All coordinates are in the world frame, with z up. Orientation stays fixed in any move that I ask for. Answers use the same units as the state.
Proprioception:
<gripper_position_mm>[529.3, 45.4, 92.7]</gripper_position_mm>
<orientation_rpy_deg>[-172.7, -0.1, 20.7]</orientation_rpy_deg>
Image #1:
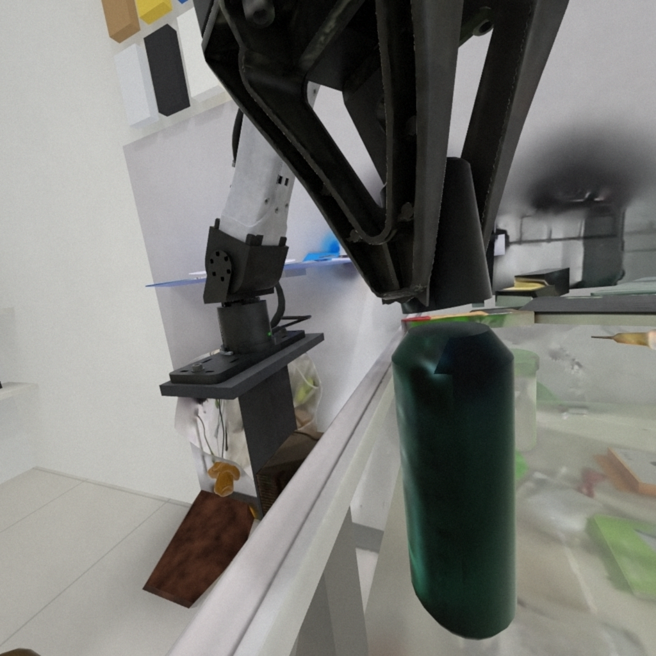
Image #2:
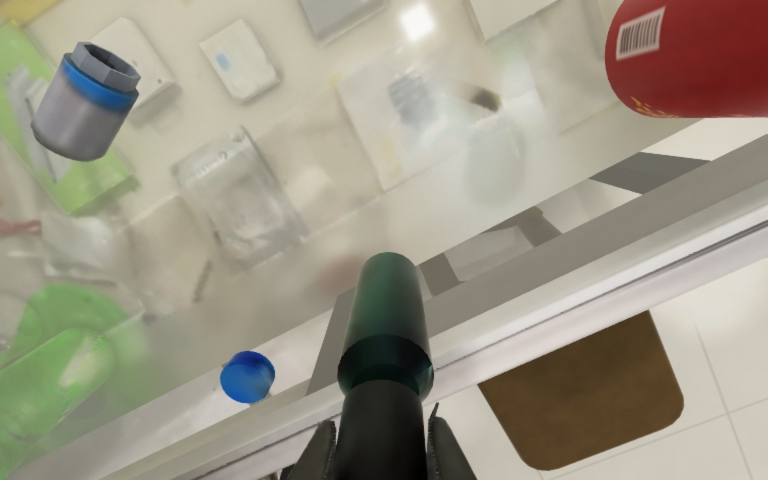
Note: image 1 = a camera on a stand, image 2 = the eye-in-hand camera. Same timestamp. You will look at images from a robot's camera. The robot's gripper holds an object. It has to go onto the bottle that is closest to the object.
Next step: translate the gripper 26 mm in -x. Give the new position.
[503.3, 45.4, 92.7]

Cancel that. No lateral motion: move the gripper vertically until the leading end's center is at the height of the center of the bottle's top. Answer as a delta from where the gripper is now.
[0.0, 0.0, -5.8]

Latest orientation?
[-172.7, -0.1, 20.7]
